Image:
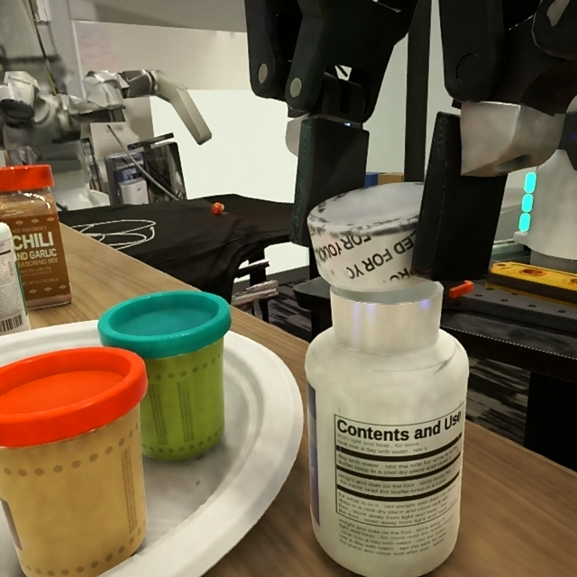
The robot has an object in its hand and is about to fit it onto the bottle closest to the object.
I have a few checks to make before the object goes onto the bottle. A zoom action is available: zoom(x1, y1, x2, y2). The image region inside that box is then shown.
zoom(260, 120, 510, 370)
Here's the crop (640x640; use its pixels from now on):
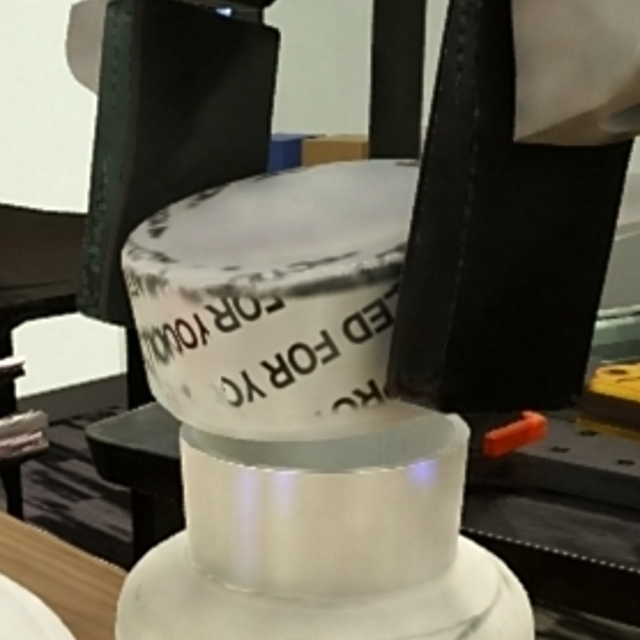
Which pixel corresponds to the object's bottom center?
x=326, y=367
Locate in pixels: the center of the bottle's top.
x=321, y=426
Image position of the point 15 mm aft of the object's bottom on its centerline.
x=309, y=236
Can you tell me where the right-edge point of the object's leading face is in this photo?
x=508, y=346
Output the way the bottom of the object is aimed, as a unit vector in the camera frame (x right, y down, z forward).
[0.20, 0.89, 0.42]
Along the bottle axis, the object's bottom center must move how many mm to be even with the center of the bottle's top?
6.1 mm
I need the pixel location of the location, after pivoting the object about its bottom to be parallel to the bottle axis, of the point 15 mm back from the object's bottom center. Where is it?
x=327, y=229
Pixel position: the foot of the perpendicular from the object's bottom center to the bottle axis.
x=321, y=372
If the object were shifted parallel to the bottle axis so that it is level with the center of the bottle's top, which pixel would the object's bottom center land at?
x=325, y=420
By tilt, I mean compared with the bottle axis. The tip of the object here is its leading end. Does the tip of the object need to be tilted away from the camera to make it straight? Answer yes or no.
no
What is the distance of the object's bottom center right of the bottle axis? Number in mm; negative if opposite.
0.5
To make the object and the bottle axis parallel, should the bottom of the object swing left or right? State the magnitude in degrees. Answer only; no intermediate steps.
left, 7°
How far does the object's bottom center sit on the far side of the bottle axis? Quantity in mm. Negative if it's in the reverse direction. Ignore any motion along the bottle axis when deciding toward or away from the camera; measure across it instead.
2.2
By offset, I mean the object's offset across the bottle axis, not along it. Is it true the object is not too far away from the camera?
No
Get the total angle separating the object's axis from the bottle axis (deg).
12°
